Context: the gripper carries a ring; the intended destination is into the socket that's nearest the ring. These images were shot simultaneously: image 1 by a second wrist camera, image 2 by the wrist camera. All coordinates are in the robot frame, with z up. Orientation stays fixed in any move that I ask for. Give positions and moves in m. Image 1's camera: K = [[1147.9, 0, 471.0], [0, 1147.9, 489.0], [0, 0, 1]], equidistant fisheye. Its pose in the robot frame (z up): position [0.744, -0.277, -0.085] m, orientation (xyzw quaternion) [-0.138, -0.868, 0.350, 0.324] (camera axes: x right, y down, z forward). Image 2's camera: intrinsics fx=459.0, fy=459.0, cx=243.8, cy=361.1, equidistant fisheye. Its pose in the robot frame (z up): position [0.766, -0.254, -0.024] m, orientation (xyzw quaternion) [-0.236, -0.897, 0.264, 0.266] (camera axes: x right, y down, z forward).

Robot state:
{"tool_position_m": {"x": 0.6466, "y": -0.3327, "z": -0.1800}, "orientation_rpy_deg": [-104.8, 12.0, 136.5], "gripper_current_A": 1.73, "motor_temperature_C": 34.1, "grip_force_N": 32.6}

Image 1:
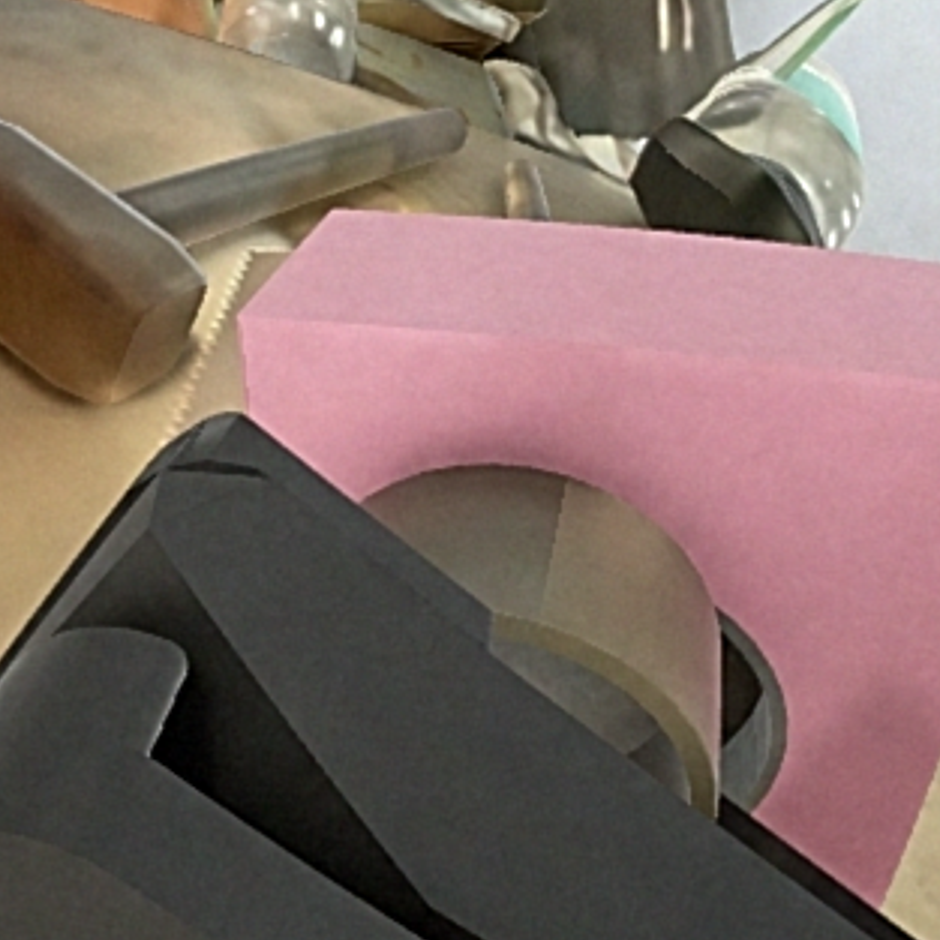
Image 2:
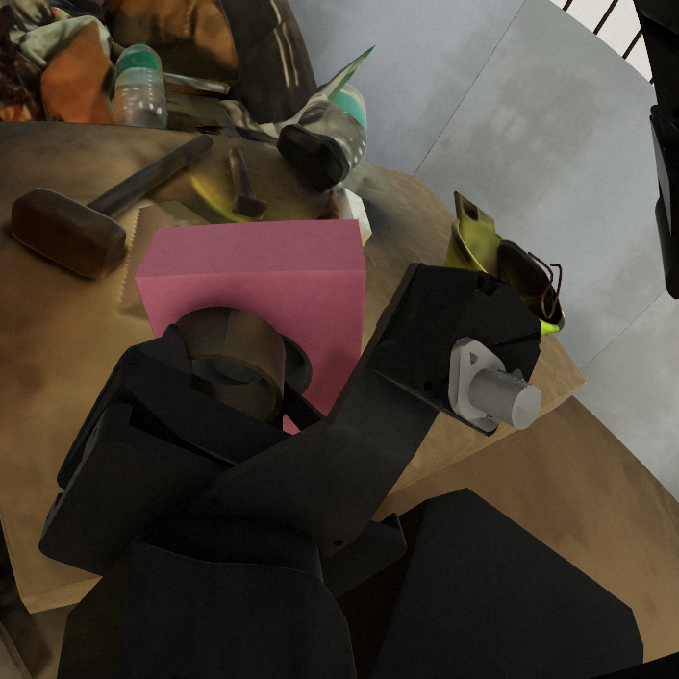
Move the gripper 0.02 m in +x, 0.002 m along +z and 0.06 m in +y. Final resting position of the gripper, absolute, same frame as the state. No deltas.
{"x": 0.6666, "y": -0.2727, "z": -0.1780}
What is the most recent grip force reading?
32.6 N
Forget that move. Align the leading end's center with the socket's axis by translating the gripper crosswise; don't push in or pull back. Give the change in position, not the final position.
{"x": -0.0117, "y": 0.0112, "z": -0.0118}
